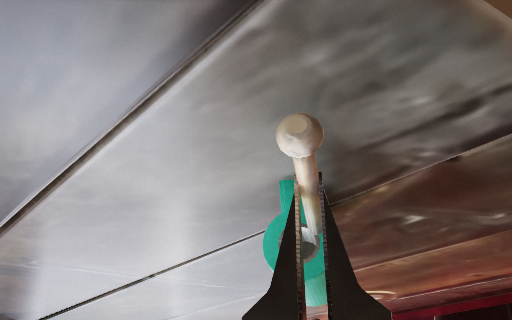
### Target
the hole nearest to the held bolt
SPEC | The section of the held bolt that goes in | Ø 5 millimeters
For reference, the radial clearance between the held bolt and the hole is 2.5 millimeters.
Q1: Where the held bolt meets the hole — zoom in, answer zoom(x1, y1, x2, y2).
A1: zoom(260, 140, 380, 260)
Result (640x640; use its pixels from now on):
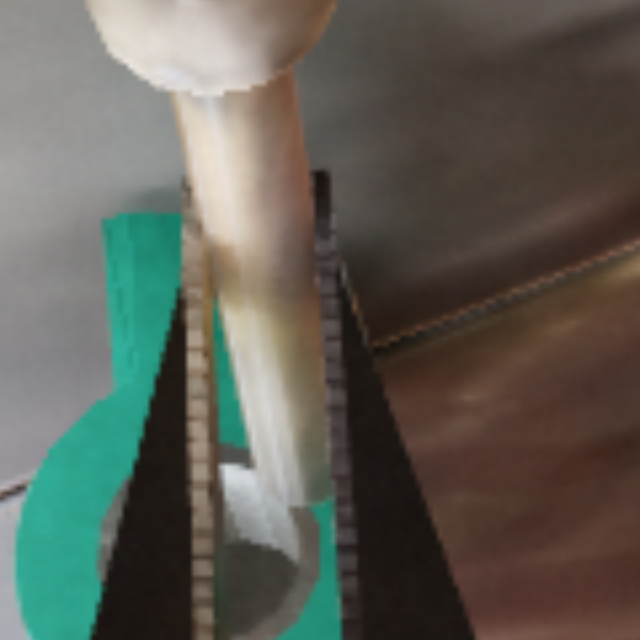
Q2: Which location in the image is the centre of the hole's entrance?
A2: (208, 550)
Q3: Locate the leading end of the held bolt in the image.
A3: (302, 465)
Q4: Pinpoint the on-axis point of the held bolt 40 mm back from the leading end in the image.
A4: (236, 107)
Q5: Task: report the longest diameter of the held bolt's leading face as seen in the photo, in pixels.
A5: 95 px
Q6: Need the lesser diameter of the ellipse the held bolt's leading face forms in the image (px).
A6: 88 px
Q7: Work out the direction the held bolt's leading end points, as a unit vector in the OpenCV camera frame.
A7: [0.16, 0.47, 0.87]
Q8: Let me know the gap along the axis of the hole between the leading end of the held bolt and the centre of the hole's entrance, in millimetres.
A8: 3.8 mm
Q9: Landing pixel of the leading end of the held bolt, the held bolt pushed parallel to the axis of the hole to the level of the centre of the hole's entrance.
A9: (309, 487)
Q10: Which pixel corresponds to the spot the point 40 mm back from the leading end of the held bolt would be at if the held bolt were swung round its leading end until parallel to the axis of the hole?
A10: (212, 162)
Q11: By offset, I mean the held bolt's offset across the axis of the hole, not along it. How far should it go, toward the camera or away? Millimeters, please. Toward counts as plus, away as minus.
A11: +1.5 mm
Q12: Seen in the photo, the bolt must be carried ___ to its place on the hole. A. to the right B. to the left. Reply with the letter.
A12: B
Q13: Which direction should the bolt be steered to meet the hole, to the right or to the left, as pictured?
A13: It should be steered to the left.
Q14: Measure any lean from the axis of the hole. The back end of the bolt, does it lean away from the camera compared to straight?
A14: Yes
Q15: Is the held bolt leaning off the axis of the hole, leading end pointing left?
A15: Yes
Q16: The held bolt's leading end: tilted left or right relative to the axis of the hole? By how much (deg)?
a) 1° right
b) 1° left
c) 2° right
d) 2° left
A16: d
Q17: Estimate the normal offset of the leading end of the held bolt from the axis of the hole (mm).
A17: 6.4 mm
